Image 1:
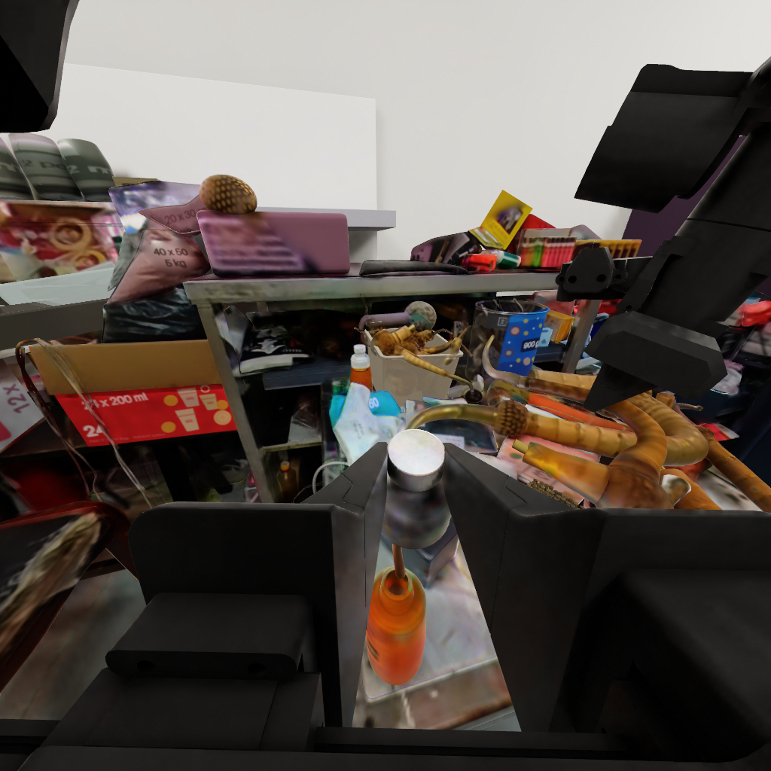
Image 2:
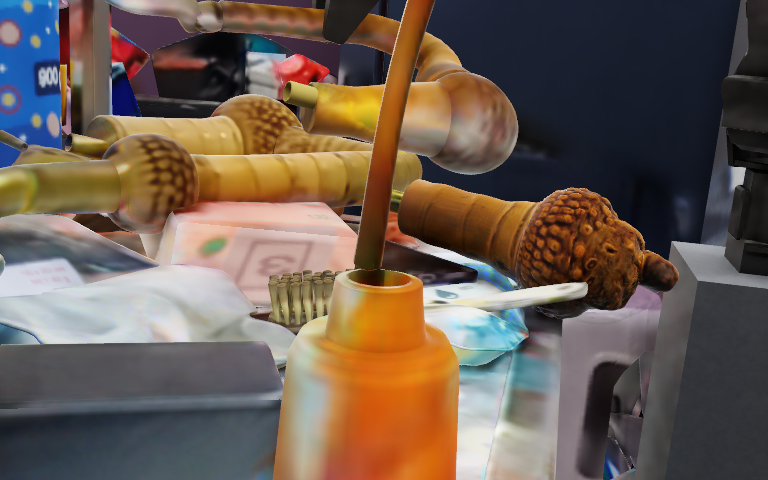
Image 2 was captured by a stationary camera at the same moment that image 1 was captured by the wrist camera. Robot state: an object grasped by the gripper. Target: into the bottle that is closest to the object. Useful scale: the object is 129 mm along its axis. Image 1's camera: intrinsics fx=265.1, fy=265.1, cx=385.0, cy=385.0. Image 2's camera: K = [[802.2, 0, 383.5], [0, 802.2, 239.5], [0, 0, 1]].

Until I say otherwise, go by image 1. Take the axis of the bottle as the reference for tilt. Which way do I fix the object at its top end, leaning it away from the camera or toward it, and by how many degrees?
Away from the camera, 9°

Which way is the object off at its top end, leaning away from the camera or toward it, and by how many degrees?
Toward the camera, 9°

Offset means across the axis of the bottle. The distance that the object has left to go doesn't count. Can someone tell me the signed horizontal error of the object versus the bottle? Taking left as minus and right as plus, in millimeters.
+2 mm

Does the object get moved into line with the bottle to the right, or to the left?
left

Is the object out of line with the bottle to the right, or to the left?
right

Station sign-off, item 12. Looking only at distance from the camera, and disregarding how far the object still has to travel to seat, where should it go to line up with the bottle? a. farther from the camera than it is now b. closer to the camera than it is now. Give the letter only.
b

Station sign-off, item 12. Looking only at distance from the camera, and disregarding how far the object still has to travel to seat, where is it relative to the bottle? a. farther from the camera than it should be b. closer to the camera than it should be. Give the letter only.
a

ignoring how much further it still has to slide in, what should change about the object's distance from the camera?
make it closer
